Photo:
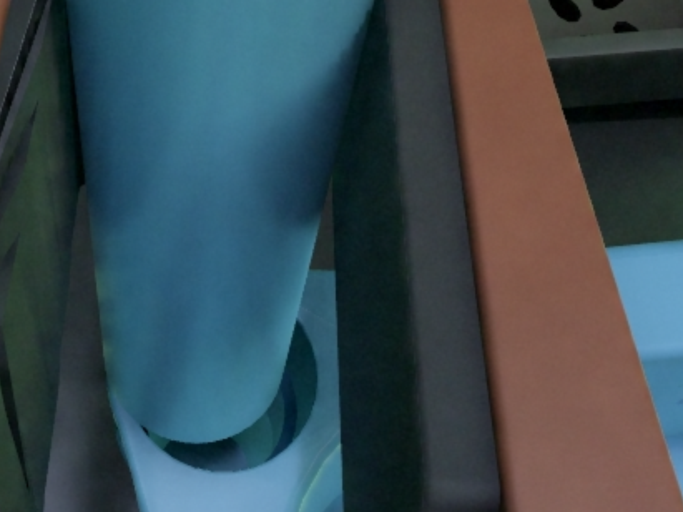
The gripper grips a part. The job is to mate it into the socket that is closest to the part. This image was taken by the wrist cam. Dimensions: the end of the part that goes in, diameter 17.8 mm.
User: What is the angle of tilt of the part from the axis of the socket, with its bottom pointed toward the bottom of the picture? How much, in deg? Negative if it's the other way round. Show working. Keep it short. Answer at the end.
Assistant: Bottom at (193, 361)
30 mm back along its center line: (204, 189)
If it were straight, that would be at (200, 263)
The difference has a component of 77.2 px toward the top of the picture
At about 12.25 px/mm, that's 77.2 / 12.25 = 6.3 mm
Its rear end leans asin(6.3 / 30) = 12° that way, so its bottom points toward the bottom of the picture
Final answer: 12
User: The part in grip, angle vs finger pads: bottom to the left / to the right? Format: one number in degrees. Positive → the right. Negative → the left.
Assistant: 0
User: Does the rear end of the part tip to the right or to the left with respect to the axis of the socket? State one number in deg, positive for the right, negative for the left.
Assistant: 1
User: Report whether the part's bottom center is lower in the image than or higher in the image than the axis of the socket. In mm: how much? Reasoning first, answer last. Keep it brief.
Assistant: Bottom at (193, 361), socket at (220, 370)
Gap along the axis ≈ 2.7 mm
Pushed straight in, it lands at (192, 368)
Its miss has a component of 2.2 px toward the top of the picture
Scale that way ≈ 9.91 px/mm
Offset = 2.2 / 9.91 = 0.2 mm
Final answer: 0.2 mm higher
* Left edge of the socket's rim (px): (124, 371)
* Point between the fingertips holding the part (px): (218, 45)
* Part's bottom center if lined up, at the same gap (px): (221, 363)
